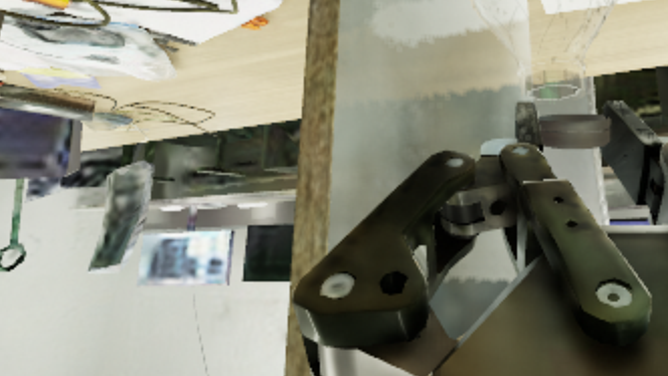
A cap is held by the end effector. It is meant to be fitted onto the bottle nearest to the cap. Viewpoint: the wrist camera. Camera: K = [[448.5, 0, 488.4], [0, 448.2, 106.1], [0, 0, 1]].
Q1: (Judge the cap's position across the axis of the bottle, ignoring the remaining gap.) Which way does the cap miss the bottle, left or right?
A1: right
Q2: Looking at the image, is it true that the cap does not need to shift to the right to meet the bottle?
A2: Yes
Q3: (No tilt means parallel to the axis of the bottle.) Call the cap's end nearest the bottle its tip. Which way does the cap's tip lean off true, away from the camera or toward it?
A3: Toward
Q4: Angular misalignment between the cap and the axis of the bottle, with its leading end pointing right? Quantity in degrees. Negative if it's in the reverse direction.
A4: 4
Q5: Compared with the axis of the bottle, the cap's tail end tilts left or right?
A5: Left
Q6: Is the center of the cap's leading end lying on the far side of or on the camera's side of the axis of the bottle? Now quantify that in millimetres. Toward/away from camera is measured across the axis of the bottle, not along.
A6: Can't tell exactly from this view: somewhere between 5.0 mm to the camera's side and 7.0 mm to the far side. I'd look again from closer, or from another side.
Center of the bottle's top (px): [552, 93]
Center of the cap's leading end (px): [572, 117]
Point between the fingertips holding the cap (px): [567, 124]
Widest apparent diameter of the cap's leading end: 74 px
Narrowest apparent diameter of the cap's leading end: 8 px
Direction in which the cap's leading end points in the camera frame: [-0.03, -1.00, -0.08]
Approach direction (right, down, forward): [-0.04, -0.97, 0.25]
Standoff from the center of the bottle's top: 10.5 mm
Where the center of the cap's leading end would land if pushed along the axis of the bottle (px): [570, 89]
